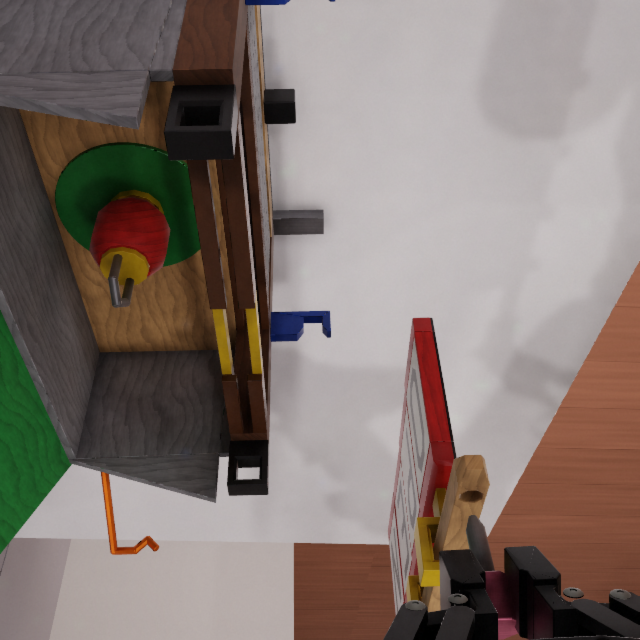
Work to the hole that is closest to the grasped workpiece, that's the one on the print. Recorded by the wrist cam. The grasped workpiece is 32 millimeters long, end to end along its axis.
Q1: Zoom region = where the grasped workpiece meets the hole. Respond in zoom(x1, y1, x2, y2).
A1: zoom(350, 440, 550, 640)
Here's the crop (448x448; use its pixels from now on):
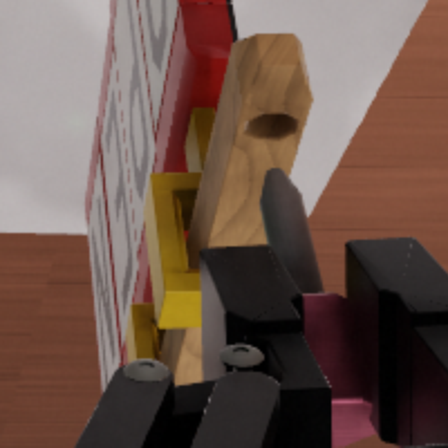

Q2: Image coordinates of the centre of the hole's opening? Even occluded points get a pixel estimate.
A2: [271, 126]

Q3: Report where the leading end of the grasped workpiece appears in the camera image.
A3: [273, 170]

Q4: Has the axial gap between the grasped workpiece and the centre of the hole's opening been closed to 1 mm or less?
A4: no

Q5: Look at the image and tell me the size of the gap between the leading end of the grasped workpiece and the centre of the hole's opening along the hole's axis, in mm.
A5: 6.6 mm

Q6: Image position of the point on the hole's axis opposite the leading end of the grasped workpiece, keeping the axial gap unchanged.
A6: [279, 173]

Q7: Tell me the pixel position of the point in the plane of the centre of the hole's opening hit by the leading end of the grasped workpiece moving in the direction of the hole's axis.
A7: [265, 123]

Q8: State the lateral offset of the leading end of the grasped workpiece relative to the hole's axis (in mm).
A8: 1.3 mm
